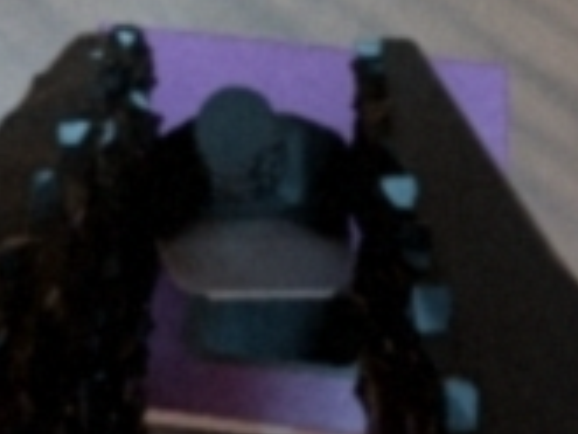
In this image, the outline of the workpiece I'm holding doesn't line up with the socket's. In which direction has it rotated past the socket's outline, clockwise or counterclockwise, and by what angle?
Counterclockwise, 7°.

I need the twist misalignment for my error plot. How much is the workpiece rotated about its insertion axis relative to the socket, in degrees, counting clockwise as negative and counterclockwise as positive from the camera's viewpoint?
7°

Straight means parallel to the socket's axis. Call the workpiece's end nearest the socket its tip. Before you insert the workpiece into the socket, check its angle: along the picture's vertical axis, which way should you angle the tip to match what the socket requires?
Up

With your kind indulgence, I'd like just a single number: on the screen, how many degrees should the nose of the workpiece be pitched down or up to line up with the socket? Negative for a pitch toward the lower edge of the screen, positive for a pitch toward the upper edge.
+3°

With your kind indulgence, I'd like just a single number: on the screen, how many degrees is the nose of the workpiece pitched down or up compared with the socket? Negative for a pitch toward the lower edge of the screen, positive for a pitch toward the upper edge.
-3°

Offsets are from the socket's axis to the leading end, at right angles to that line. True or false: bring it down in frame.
True

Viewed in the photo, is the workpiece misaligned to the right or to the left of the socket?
Left

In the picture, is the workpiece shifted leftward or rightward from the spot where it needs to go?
It's shifted leftward.
